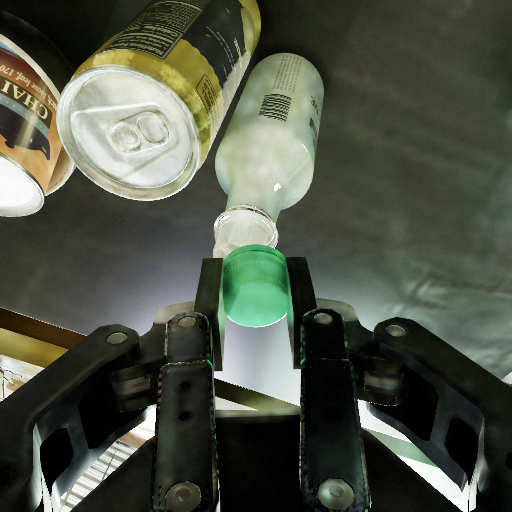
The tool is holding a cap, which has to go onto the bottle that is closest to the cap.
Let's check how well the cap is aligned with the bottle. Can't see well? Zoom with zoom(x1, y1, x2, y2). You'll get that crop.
zoom(180, 190, 350, 360)
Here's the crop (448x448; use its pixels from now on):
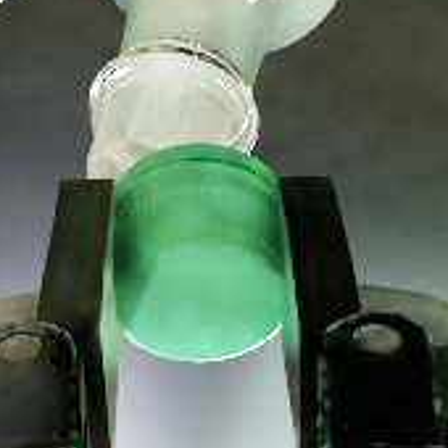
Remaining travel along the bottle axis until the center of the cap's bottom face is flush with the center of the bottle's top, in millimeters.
4.9 mm
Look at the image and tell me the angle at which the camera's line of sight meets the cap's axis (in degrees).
43
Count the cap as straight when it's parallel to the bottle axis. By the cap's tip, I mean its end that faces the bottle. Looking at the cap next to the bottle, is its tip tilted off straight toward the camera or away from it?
Its tip is tilted off away from the camera.
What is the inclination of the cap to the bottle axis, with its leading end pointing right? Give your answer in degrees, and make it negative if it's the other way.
-10
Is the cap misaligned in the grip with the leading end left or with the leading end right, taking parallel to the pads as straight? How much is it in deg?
0°
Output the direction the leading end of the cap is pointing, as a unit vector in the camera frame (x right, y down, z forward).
[-0.01, -0.66, 0.75]
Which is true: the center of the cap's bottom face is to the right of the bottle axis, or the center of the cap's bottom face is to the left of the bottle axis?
Right
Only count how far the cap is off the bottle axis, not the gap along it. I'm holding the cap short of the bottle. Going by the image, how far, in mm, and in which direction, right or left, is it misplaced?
7.0 mm, right
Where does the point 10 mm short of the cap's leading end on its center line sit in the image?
[198, 259]
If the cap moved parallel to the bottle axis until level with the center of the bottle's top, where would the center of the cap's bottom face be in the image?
[203, 185]
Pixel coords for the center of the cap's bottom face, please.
[198, 209]
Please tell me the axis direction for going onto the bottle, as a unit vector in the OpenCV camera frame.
[0.16, -0.66, 0.73]
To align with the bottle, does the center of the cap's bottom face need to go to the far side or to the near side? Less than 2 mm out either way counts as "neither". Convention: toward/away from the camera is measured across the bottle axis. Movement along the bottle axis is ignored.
Far side
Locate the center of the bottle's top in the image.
[153, 189]
